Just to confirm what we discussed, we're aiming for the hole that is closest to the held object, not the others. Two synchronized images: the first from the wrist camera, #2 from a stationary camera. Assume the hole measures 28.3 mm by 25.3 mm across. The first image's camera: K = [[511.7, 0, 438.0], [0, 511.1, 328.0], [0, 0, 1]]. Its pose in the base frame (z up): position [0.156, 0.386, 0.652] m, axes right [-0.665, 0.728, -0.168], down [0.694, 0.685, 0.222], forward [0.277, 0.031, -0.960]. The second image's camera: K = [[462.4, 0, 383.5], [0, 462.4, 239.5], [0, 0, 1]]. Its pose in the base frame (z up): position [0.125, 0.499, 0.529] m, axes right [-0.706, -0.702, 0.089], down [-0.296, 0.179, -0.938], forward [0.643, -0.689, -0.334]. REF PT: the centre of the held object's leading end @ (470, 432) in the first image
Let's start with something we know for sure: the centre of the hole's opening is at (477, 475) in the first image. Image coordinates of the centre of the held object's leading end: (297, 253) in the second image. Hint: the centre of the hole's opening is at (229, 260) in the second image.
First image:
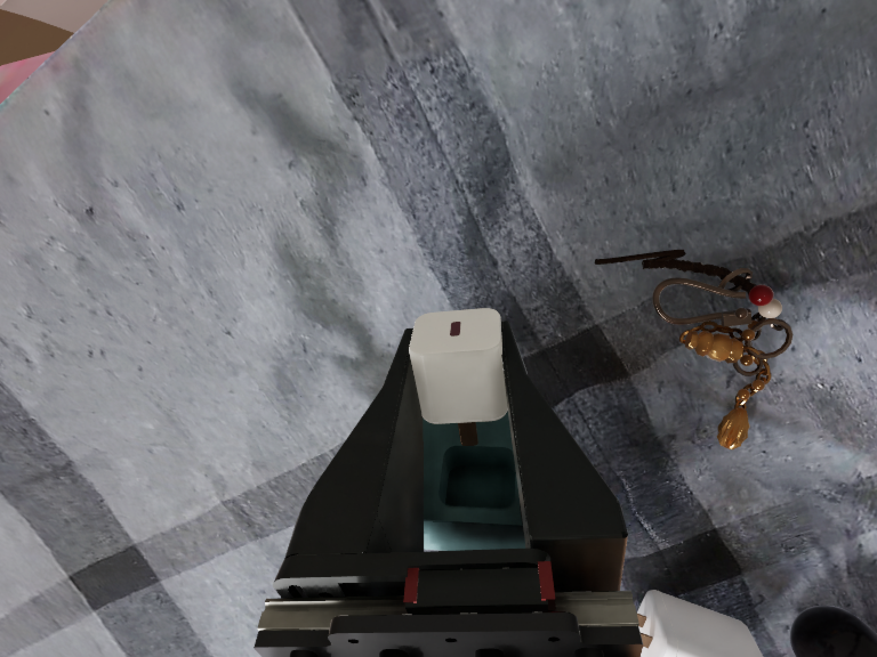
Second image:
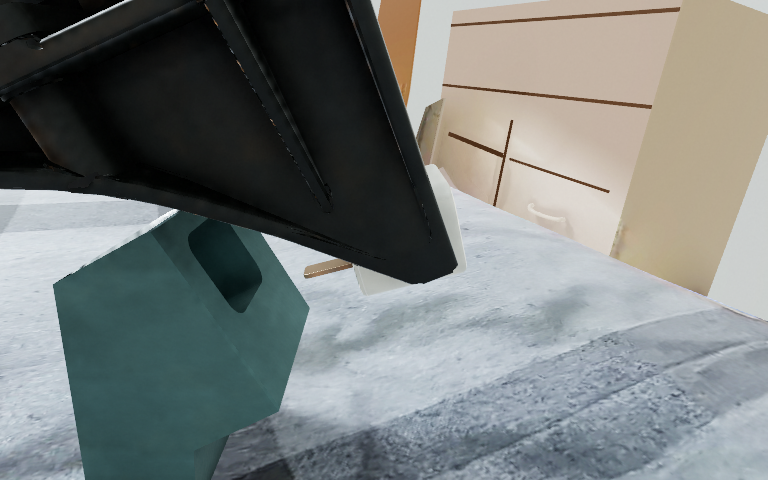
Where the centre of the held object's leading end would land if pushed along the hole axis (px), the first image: (474, 456)
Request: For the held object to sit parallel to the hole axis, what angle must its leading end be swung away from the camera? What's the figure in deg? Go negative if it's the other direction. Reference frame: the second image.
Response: 5
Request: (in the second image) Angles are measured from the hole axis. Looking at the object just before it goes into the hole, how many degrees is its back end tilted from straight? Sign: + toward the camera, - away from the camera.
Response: -5°
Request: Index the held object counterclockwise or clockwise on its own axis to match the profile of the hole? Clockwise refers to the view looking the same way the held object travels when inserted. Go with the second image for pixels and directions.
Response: Clockwise
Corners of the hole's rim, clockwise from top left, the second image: (182, 239), (219, 208), (265, 276), (240, 319)
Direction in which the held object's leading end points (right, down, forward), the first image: [0.14, 0.85, 0.51]
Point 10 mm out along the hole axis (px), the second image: (259, 244)
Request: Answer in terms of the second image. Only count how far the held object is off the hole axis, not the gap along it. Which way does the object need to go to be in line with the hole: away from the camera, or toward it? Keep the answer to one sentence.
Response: It needs to go toward the camera.
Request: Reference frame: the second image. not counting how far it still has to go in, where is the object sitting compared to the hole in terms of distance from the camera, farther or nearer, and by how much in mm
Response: farther, 3.4 mm
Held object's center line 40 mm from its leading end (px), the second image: (434, 219)
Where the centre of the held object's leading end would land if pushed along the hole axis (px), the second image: (246, 280)
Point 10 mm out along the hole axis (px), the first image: (475, 462)
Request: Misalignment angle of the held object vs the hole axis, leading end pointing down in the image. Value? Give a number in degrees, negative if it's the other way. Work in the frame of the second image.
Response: -13
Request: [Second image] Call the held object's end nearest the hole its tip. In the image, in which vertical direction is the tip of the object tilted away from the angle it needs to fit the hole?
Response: Up
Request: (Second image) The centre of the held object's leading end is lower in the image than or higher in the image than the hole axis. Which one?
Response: Lower
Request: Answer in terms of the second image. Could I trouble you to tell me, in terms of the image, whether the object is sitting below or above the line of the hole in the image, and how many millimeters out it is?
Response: Below, 7.3 mm
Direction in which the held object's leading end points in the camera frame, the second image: [-0.97, 0.24, 0.04]
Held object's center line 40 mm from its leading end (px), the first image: (457, 341)
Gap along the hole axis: 0.0174 m
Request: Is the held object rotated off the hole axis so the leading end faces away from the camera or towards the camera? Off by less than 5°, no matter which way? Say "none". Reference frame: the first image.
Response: Towards
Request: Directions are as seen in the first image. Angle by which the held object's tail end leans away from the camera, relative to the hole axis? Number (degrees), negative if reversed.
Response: 14
